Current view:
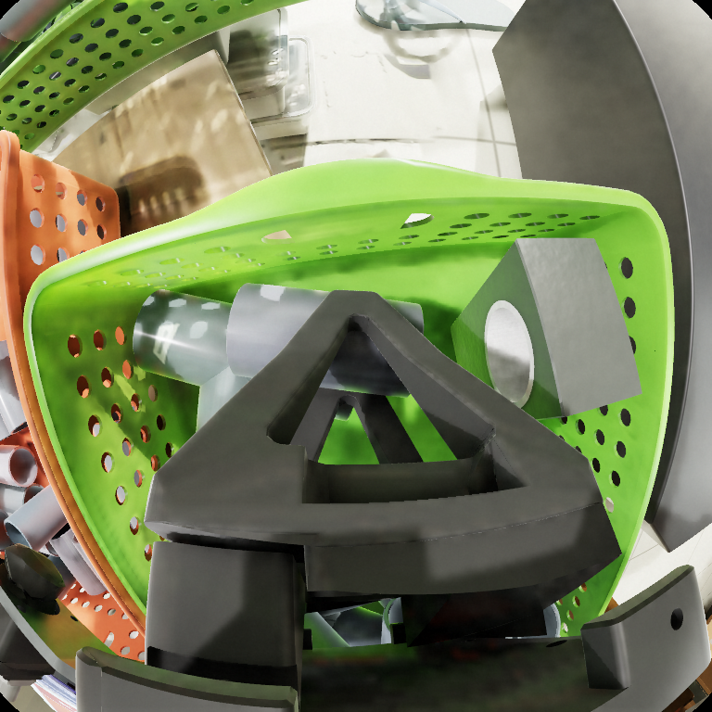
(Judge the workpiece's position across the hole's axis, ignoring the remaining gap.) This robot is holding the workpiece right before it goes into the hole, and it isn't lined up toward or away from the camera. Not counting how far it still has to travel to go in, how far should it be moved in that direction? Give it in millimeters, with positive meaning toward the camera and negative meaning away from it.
+4.5 mm
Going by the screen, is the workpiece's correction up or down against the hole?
The correction is down on the screen.
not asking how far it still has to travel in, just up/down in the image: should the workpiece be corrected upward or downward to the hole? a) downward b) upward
a
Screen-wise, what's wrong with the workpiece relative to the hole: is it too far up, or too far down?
It's too far up on the screen.
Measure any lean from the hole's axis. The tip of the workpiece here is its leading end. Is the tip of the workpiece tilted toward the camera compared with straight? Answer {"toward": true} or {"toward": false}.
{"toward": false}
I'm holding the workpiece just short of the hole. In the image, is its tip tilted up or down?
Down
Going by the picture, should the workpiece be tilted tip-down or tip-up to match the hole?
tip-up
